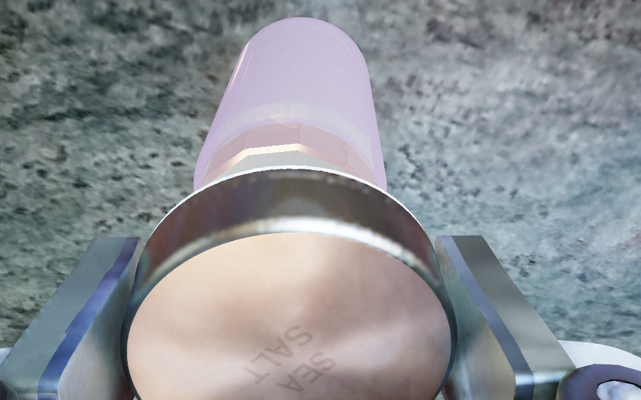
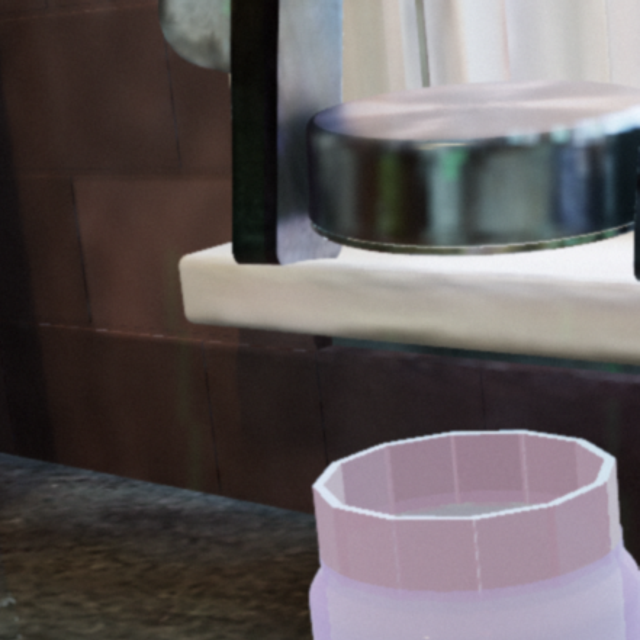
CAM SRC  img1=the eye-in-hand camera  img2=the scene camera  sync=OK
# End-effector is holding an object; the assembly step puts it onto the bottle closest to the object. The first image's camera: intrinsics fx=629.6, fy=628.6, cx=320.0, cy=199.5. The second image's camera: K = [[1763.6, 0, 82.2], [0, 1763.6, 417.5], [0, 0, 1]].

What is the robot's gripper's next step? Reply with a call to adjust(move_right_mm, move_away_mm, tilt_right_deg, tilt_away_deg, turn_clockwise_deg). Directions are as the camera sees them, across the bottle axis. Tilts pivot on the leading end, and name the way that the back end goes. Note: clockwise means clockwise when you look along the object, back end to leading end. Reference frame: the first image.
adjust(-1.7, 9.4, -4, -2, 0)
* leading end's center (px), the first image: [289, 293]
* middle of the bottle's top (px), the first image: [286, 229]
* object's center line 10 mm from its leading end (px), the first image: [291, 342]
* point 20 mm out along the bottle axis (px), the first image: [279, 291]
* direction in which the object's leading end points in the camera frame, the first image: [-0.06, -0.53, 0.84]
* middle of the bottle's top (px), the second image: [462, 472]
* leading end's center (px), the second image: [483, 214]
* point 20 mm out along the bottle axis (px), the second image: [449, 322]
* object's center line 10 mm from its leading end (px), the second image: [481, 137]
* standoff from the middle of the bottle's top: 32 mm
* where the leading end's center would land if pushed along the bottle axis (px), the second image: [502, 451]
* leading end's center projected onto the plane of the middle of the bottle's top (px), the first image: [298, 189]
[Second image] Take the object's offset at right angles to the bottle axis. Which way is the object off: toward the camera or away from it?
Away from the camera, 8 mm.
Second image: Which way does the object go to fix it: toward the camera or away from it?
Toward the camera, 8 mm.
